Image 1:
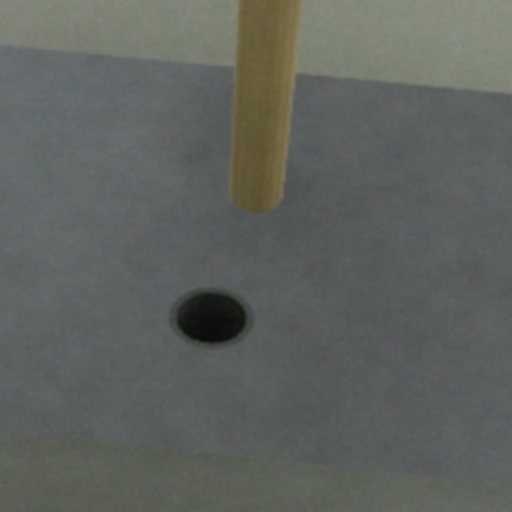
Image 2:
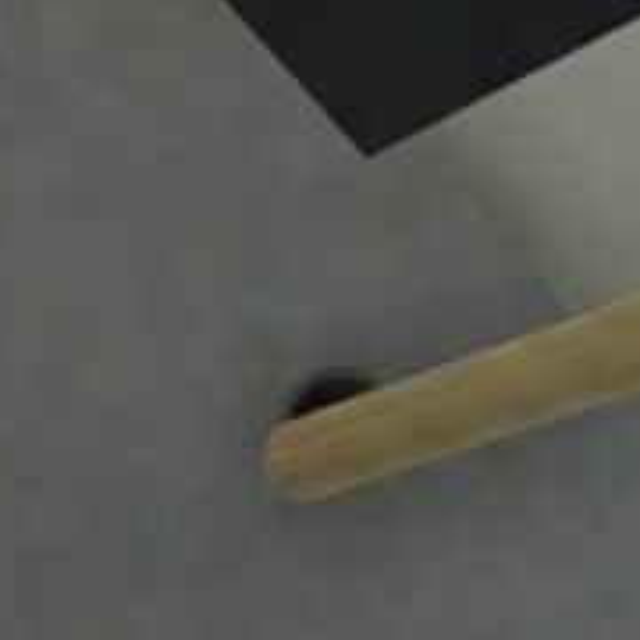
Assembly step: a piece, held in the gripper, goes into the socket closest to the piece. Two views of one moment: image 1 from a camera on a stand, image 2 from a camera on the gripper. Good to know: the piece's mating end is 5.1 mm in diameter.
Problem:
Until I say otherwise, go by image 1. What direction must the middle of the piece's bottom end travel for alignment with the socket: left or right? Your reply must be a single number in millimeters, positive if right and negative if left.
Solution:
-3.6
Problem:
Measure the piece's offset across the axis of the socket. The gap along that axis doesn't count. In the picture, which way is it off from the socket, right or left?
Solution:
right
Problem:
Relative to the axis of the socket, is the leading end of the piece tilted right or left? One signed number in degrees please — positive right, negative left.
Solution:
-1
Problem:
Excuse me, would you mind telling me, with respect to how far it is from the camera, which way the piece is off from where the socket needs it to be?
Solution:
Too far from the camera
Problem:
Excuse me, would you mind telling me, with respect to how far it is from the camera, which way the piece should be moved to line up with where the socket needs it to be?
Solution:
Nearer the camera
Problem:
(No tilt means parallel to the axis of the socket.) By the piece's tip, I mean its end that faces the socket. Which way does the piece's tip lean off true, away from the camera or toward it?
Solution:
Away
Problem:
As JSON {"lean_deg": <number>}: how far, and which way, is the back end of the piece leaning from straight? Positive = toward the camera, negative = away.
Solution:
{"lean_deg": 12}
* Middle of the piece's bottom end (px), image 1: (255, 195)
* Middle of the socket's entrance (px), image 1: (211, 317)
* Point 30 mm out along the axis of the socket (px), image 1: (219, 60)
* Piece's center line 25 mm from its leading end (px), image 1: (269, 12)
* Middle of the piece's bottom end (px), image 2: (294, 463)
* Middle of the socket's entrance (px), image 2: (338, 427)
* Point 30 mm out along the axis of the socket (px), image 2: (555, 411)
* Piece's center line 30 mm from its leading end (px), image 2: (577, 364)
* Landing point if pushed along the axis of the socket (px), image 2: (229, 467)
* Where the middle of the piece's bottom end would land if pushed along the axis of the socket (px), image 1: (251, 270)
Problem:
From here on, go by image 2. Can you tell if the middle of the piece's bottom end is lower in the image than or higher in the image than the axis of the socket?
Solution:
Lower
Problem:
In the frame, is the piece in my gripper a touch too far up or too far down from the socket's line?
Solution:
down
